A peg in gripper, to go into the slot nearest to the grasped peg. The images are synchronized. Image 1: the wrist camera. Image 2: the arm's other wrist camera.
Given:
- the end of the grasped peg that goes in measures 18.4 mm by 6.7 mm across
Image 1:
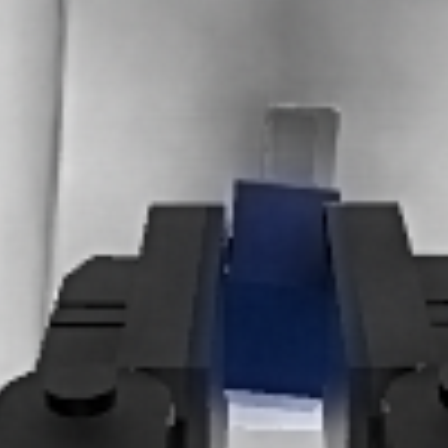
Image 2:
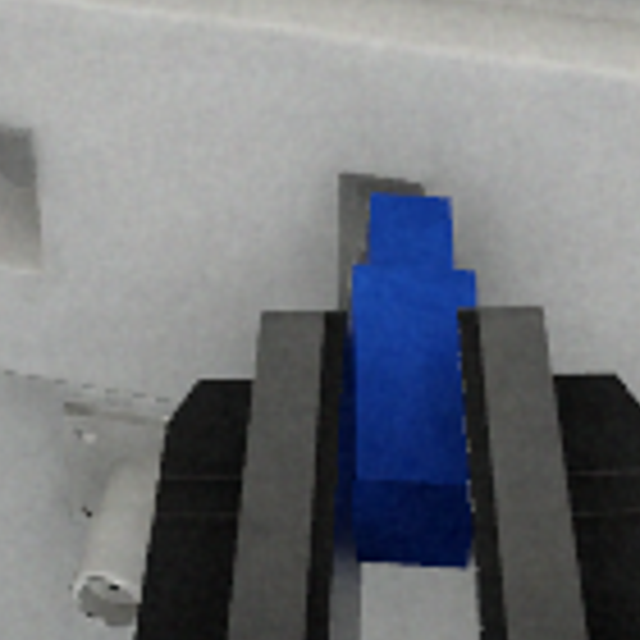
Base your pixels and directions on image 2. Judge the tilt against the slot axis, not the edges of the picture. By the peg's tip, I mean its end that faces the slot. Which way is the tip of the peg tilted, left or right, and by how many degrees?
Left, 10 degrees

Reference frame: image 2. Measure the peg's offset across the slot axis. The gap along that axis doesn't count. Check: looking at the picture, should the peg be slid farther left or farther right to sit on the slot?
Farther left

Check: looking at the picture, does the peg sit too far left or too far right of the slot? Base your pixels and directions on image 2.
Too far right

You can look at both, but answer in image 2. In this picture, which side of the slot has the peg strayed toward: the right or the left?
It has strayed toward the right.

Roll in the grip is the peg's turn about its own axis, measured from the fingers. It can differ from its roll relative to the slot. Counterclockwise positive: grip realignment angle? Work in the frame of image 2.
+7°

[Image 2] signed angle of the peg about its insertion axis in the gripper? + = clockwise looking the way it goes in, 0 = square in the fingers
+7°

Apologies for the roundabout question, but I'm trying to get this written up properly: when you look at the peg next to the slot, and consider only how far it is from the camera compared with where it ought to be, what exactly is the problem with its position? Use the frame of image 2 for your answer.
It's too close to the camera

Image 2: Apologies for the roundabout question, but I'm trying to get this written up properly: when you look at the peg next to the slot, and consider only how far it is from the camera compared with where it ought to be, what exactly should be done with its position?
Move it farther from the camera

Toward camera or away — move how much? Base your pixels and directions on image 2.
6 mm away from the camera.
